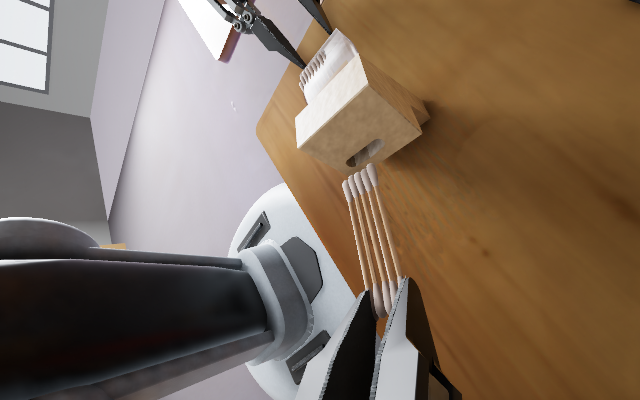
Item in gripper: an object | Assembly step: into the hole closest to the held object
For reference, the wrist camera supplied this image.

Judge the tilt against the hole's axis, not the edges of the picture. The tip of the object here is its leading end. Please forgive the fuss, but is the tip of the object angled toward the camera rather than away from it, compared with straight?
Yes
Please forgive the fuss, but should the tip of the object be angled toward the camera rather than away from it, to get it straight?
No
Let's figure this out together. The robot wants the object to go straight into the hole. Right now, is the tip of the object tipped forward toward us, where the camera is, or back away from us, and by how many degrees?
Forward toward us, 5 degrees.
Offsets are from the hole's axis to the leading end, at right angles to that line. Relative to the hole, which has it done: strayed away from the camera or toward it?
toward
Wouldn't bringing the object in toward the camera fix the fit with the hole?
No
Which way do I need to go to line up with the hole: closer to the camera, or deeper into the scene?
Deeper into the scene.
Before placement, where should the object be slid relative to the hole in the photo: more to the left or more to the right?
It should be slid more to the right.
